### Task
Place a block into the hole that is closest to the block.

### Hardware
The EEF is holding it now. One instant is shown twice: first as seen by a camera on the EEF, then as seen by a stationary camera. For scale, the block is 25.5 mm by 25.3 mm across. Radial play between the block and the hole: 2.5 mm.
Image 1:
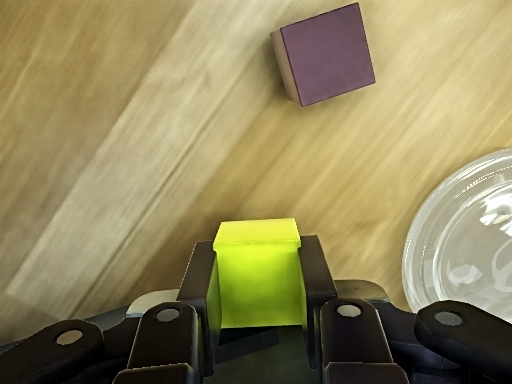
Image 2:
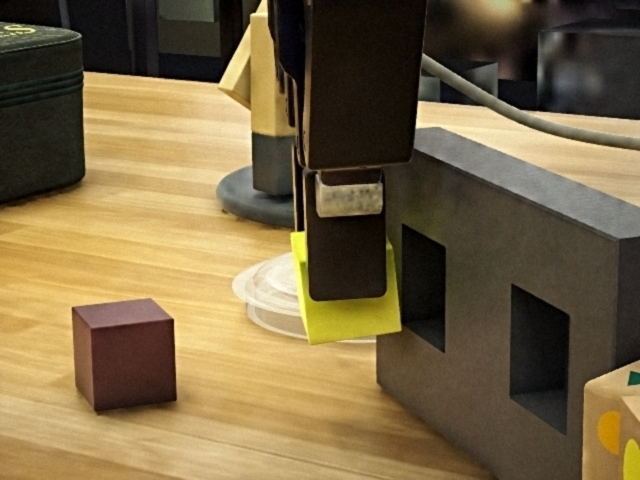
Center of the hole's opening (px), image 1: (230, 328)
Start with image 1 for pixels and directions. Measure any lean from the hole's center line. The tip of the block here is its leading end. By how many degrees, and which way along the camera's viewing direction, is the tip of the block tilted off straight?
5° toward the camera
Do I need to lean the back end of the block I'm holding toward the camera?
Yes.
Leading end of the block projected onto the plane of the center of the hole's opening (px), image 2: (405, 272)
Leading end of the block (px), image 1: (261, 307)
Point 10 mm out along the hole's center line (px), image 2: (390, 290)
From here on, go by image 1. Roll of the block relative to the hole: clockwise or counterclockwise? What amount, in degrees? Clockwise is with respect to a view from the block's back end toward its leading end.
5 degrees clockwise
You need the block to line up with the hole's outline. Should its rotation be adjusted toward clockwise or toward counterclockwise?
It should be adjusted toward counterclockwise.
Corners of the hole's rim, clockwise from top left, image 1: (189, 316), (268, 291), (279, 343), (183, 374)
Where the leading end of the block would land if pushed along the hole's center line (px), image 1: (266, 319)
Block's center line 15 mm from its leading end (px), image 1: (259, 264)
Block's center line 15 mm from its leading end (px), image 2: (339, 282)
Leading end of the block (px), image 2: (390, 274)
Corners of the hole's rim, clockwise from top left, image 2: (401, 222), (445, 247), (445, 353), (401, 324)
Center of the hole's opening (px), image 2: (422, 287)
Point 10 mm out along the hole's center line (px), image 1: (220, 304)
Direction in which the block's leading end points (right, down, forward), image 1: [0.06, 0.98, 0.19]
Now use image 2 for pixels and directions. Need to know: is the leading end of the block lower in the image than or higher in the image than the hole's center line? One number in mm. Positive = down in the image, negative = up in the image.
-5
